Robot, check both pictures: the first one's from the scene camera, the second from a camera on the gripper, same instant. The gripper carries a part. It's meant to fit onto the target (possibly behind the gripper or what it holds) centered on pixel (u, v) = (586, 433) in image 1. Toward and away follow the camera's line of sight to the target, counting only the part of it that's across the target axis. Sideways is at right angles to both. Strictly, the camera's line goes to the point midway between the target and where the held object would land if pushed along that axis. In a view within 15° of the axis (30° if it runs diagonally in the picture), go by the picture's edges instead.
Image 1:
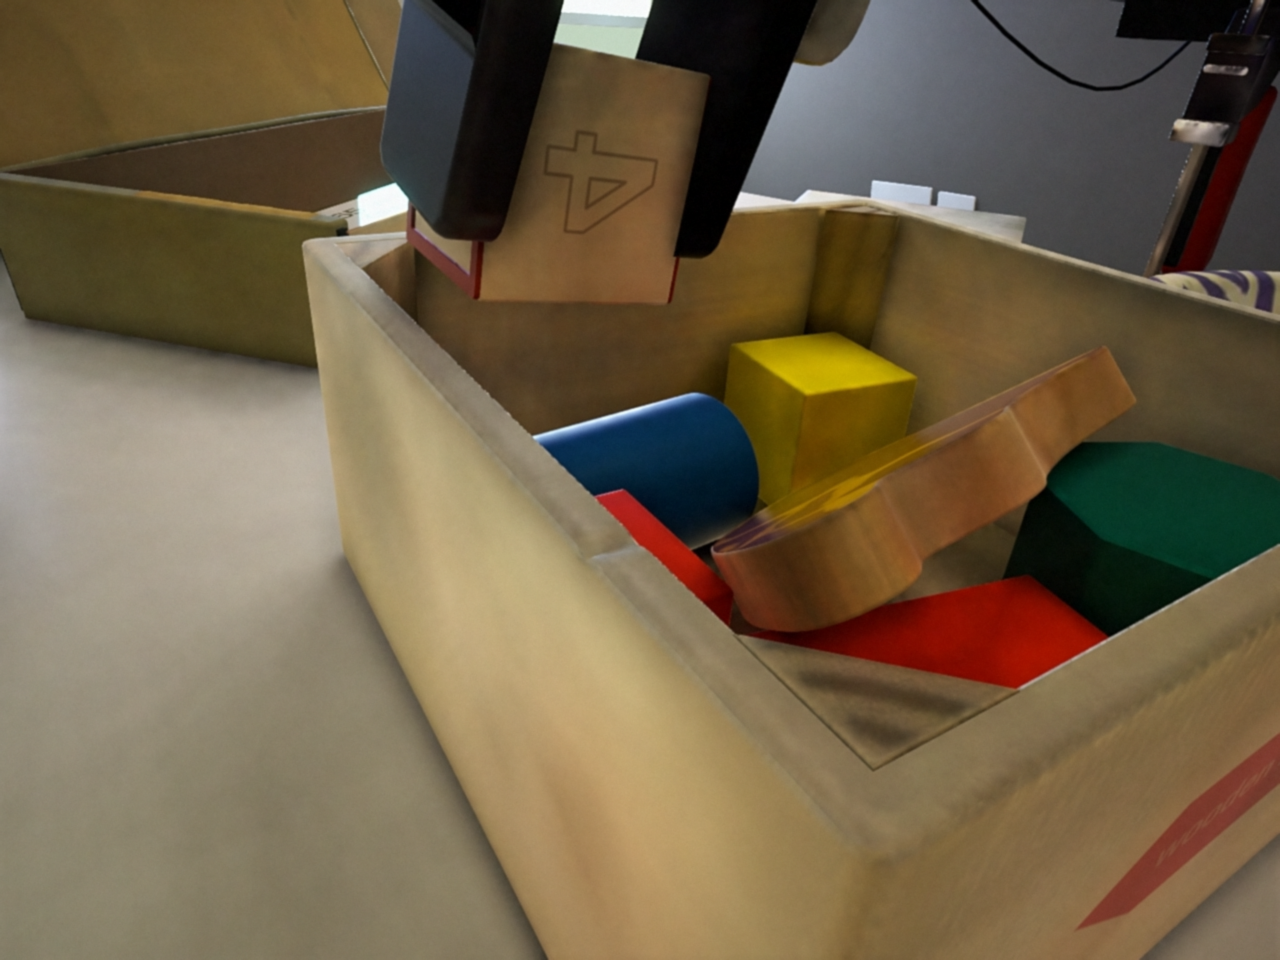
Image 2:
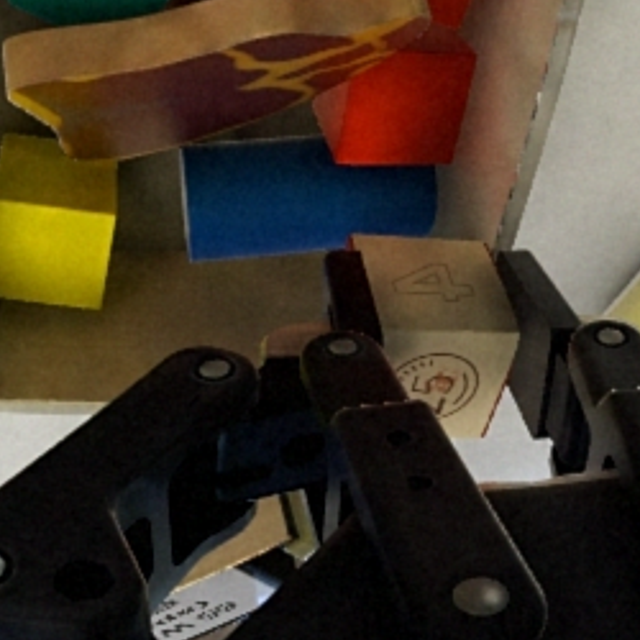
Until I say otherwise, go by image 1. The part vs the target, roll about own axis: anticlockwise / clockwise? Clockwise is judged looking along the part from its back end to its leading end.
Clockwise
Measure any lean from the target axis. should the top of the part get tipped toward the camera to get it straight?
yes
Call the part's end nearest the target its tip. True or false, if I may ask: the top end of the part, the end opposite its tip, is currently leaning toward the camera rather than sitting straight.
False
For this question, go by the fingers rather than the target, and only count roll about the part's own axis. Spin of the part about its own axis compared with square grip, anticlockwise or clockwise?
Clockwise
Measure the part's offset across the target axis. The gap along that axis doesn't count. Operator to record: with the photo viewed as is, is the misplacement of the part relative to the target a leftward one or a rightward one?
Leftward
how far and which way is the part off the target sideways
8 mm left
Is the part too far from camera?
No
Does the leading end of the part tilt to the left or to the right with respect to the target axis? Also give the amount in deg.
Left, 7 deg
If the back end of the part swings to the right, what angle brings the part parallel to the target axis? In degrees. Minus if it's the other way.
-7
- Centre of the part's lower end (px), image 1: (535, 272)
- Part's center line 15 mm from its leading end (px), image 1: (549, 163)
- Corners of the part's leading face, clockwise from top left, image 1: (403, 240), (580, 250), (673, 306), (474, 302)
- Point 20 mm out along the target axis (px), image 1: (590, 322)
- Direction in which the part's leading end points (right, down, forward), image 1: [-0.18, 0.88, 0.45]
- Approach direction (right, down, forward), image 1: [-0.06, 0.87, 0.49]
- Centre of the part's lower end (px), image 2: (403, 291)
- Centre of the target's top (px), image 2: (316, 227)
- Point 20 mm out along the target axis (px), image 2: (334, 280)
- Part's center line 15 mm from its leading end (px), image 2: (415, 337)
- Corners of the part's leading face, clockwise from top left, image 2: (347, 231), (486, 240), (453, 344), (324, 338)
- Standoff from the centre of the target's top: 31 mm
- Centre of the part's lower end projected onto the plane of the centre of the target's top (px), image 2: (368, 210)
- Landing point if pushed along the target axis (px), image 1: (535, 459)
